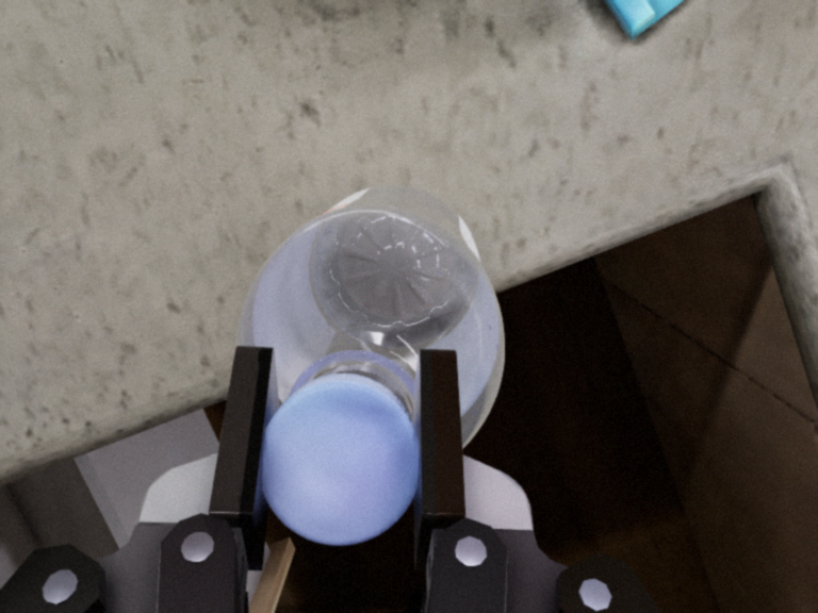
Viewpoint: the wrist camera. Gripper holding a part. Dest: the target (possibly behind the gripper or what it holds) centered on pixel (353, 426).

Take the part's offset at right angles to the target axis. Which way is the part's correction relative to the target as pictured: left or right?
Right
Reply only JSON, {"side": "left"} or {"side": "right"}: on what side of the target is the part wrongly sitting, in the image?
{"side": "left"}
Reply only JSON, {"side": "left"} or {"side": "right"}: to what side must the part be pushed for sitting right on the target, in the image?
{"side": "right"}
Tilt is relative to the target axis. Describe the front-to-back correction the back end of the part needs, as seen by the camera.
Leaning away from the camera
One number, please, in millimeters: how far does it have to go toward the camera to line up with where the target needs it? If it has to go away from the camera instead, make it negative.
+2.7 mm
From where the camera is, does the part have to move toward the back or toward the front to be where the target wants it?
front
